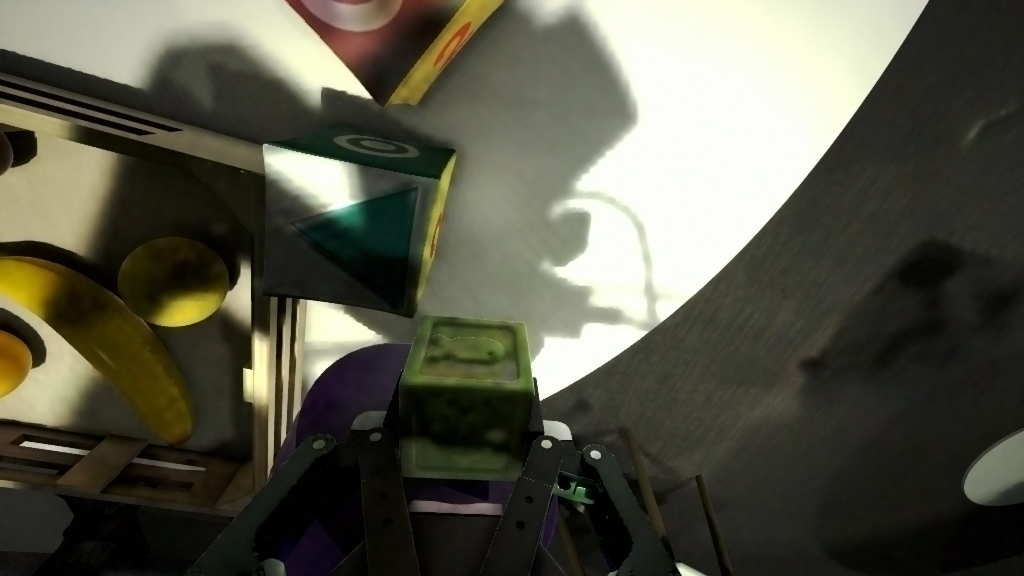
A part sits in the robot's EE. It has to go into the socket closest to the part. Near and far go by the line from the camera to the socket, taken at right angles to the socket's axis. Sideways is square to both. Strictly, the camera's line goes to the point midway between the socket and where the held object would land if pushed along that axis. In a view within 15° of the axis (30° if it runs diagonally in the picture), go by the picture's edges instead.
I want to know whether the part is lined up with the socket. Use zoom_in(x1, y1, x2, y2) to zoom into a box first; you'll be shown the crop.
zoom_in(310, 296, 590, 576)
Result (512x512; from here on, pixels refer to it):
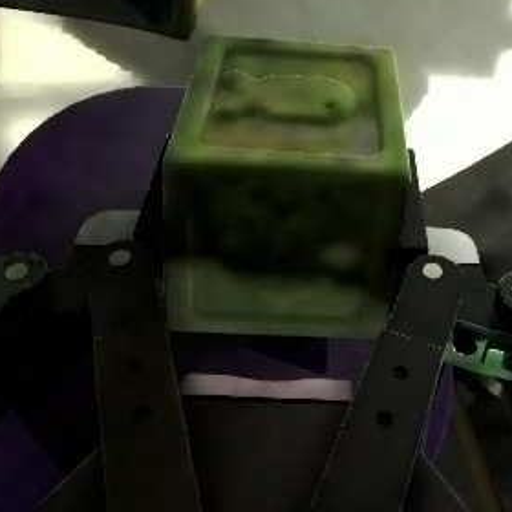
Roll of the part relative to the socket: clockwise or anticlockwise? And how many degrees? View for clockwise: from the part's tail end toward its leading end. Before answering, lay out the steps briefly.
Across its leading end, its midline runs from (187, 247) to (378, 257)
Matched to the socket, that would run from (187, 248) to (378, 256)
So it's rolled about 0°
Answer: 0°
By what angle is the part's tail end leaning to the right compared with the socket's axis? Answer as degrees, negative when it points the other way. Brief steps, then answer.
Leading end at (283, 252)
50 mm back along its center line: (294, 107)
If it were straight, that would be at (377, 129)
The difference has a component of 78.8 px to the left
At about 3.96 px/mm, that's 78.8 / 3.96 = 19.9 mm
Its tail end leans asin(19.9 / 50) = 23° that way, so its leading end points to the right
Answer: -23
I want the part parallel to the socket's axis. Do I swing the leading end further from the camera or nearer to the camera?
Nearer
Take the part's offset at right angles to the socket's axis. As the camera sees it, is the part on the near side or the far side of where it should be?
the near side
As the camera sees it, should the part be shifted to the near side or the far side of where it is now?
the far side
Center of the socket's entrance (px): (248, 260)
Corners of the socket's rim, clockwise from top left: (182, 162), (328, 223), (326, 376), (138, 311)
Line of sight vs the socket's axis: 46°
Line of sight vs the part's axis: 43°
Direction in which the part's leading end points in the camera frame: [-0.11, 0.89, 0.44]
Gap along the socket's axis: 14.8 mm
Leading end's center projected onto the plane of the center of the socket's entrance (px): (259, 284)
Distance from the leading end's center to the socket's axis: 7.9 mm
